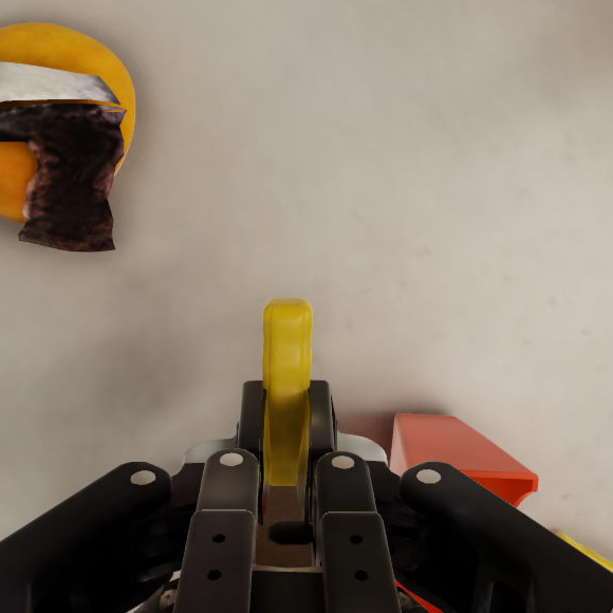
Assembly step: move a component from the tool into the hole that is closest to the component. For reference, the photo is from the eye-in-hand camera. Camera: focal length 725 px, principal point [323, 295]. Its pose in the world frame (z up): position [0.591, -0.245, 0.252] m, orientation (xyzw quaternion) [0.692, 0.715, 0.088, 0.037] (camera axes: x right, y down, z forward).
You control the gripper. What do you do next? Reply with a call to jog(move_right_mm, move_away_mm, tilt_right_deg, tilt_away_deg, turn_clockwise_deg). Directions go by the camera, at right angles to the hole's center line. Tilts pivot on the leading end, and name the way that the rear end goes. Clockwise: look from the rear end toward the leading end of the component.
jog(3.1, -0.3, 1, 6, 0)

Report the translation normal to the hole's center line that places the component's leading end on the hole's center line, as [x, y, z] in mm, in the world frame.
[0.0, 3.1, 0.4]

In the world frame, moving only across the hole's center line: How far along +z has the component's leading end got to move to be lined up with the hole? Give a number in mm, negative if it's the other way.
+0.4

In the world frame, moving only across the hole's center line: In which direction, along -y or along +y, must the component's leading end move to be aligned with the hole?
+y

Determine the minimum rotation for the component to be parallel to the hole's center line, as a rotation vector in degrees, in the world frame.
[0, -6, -1]

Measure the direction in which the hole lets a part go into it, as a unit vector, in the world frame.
[1.00, 0.00, 0.00]
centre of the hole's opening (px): [293, 532]
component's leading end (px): [284, 478]
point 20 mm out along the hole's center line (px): [295, 467]
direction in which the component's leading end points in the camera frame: [-0.03, 0.96, 0.28]

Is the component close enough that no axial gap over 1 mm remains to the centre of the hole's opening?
no
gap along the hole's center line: 16.4 mm
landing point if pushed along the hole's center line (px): [282, 532]
